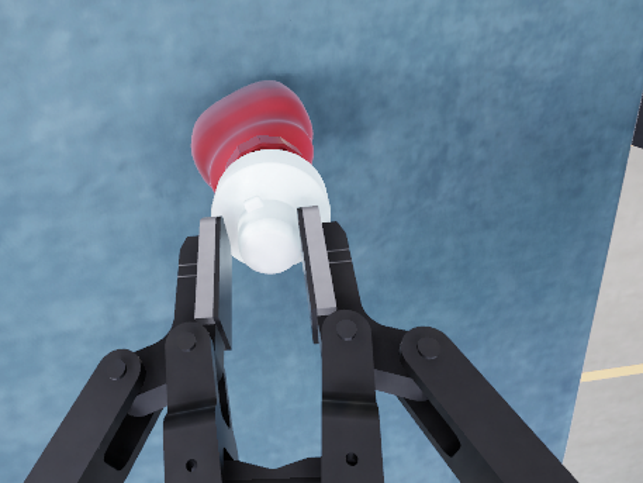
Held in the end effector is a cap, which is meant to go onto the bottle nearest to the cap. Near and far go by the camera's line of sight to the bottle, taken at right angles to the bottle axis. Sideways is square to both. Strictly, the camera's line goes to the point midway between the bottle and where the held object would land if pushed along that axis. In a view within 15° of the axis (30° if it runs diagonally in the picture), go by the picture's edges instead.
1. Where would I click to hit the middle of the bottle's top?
(268, 185)
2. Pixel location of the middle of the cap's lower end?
(270, 201)
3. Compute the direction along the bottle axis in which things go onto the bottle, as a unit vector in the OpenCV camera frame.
[-0.05, -0.39, 0.92]
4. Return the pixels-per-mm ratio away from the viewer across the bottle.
2.2
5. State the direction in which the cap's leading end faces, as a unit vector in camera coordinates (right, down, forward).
[0.09, -0.46, 0.88]
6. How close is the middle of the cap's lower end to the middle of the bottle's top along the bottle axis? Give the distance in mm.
19.8 mm
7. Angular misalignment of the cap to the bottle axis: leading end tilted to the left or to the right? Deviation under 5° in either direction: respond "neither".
Right
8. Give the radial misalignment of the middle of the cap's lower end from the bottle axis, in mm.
2.0 mm
